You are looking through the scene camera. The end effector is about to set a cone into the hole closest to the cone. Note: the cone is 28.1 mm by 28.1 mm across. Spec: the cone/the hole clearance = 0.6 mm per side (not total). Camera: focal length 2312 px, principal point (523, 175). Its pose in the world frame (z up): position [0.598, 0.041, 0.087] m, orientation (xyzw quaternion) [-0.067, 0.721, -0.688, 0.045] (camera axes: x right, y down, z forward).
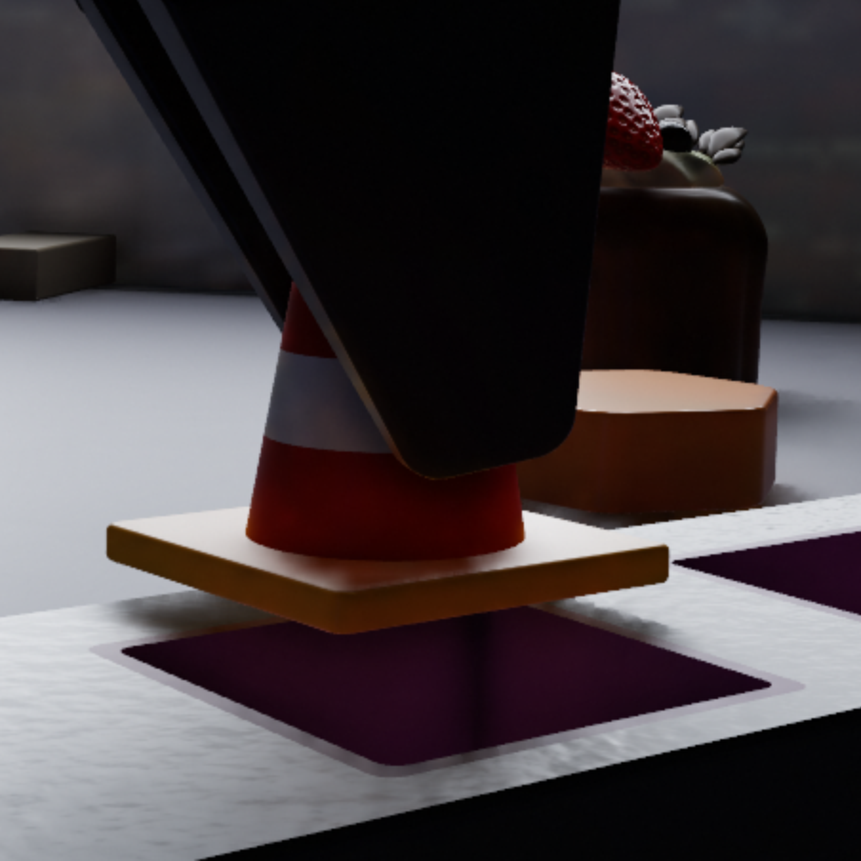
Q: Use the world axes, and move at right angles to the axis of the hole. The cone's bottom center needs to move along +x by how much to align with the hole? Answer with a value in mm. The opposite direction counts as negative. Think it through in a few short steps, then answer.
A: Move right ≈ 3.8 mm, along [-0.98, -0.20, 0.00]
Move farther from the camera ≈ -15.9 mm, along [0.20, -0.98, 0.00]
x: 3.8 × -0.98 + -15.9 × 0.2 = -6.9 mm
=> -6.9
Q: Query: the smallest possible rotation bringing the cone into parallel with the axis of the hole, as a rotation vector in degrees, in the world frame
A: [-1, 0, 0]
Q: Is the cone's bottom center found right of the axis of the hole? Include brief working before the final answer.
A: Bottom at (385, 571), hole at (442, 667)
Gap along the axis ≈ 2.3 mm
Pushed straight in, it lands at (384, 604)
Its miss has a component of 59.3 px left
Scale that way ≈ 15.45 px/mm
Offset = 59.3 / 15.45 = 3.8 mm
=> no
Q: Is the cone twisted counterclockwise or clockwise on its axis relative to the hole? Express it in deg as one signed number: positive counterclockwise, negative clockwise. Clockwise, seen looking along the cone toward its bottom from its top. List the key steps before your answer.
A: Across its bottom, its midline runs from (210, 596) to (541, 548)
Matched to the hole, that would run from (208, 595) to (542, 549)
So it's rolled about 1° counterclockwise
=> +1
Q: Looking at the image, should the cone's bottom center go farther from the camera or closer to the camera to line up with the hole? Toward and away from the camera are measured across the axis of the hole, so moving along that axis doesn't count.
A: closer
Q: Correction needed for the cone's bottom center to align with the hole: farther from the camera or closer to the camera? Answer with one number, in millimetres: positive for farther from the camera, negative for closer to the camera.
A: -15.9
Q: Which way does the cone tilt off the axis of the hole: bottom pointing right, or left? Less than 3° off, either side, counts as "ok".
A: ok
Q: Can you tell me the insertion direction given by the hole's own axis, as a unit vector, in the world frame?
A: [0.00, 0.00, -1.00]
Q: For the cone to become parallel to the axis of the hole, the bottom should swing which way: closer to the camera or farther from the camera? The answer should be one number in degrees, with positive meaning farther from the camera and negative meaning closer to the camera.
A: +1
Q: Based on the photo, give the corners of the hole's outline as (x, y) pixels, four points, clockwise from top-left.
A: (112, 649), (480, 591), (780, 685), (390, 768)
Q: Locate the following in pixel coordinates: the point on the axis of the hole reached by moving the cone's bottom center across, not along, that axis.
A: (443, 629)
